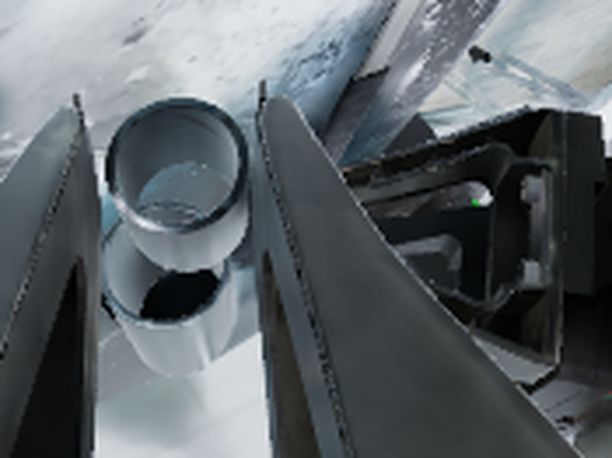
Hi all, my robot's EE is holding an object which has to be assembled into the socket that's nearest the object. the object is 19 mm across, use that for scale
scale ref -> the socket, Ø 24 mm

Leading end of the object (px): (188, 213)
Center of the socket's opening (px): (163, 263)
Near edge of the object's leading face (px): (202, 270)
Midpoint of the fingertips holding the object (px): (171, 134)
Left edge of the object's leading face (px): (129, 228)
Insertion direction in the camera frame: [0.13, 0.39, 0.91]
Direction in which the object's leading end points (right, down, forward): [0.13, 0.27, 0.95]
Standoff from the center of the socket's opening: 3.76 cm
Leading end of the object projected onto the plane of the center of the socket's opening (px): (201, 285)
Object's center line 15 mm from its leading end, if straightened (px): (180, 171)
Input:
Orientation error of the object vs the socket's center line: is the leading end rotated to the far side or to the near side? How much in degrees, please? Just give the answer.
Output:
7° to the far side
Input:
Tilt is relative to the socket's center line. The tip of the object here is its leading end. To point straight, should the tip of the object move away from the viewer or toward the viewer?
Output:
toward
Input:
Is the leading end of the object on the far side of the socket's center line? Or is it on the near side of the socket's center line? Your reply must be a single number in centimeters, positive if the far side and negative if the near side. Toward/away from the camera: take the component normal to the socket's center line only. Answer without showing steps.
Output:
-0.67
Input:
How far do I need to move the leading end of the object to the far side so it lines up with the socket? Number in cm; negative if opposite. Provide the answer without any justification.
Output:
0.67
